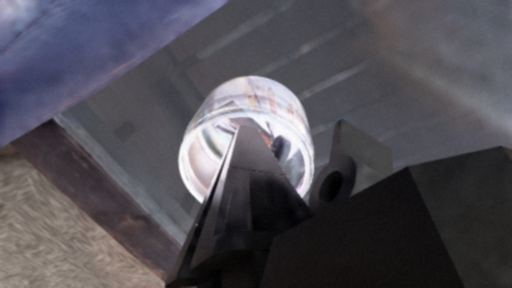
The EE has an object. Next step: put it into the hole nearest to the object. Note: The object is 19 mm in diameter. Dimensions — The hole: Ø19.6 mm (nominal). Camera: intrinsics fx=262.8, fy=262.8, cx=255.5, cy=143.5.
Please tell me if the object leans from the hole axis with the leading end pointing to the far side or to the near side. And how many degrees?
5 deg to the far side

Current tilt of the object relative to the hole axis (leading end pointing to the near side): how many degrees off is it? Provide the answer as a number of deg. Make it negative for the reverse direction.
-5

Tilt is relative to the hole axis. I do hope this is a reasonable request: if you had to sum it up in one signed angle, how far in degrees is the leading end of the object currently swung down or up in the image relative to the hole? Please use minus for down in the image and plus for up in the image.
+6°

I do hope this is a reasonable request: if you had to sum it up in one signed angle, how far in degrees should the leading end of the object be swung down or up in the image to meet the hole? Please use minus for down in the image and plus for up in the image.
-6°

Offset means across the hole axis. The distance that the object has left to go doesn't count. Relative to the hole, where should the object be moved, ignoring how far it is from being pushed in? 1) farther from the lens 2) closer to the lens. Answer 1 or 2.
2
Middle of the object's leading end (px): [282, 153]
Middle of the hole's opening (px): [330, 187]
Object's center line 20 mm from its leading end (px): [249, 140]
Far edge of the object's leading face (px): [276, 150]
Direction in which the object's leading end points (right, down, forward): [0.88, 0.37, 0.29]
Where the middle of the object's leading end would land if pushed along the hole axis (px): [325, 178]
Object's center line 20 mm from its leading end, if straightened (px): [250, 136]
